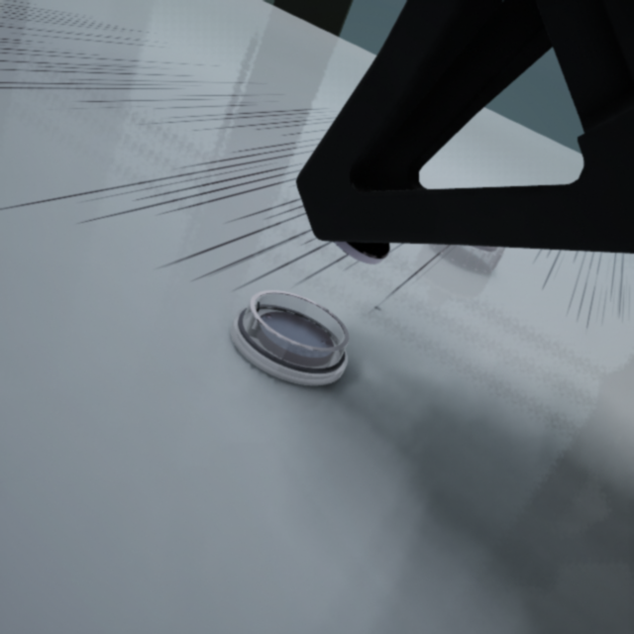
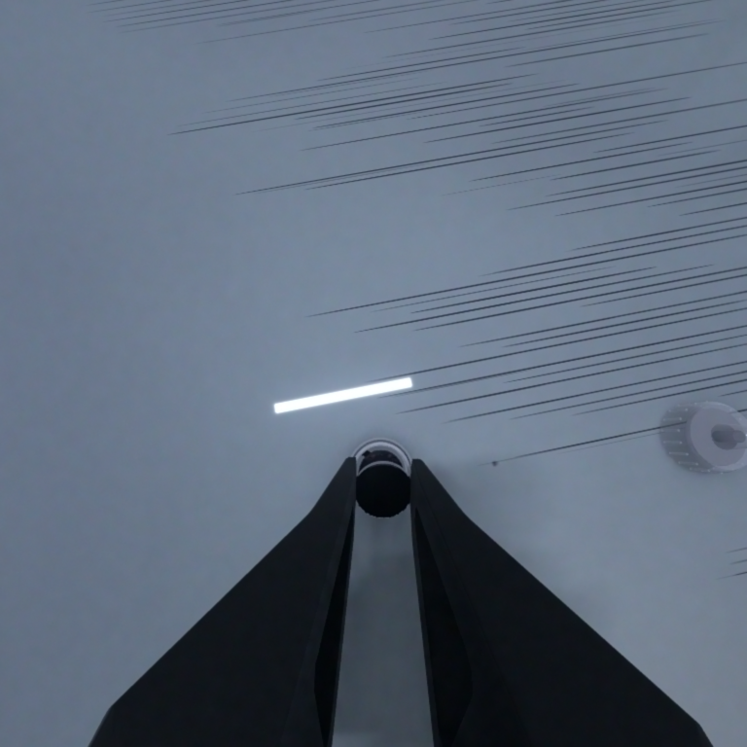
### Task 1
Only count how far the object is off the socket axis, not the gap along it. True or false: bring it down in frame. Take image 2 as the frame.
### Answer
False
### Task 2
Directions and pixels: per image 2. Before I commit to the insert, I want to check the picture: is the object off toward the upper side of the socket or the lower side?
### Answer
It's off toward the lower side in the picture.
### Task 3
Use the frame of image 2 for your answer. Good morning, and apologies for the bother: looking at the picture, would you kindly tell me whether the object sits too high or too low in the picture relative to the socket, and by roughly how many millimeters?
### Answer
Too low, by 1.9 mm
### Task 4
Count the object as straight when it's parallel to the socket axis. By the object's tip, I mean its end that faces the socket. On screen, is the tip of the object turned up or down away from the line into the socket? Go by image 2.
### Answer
up
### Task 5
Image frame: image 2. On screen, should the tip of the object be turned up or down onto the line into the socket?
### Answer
down
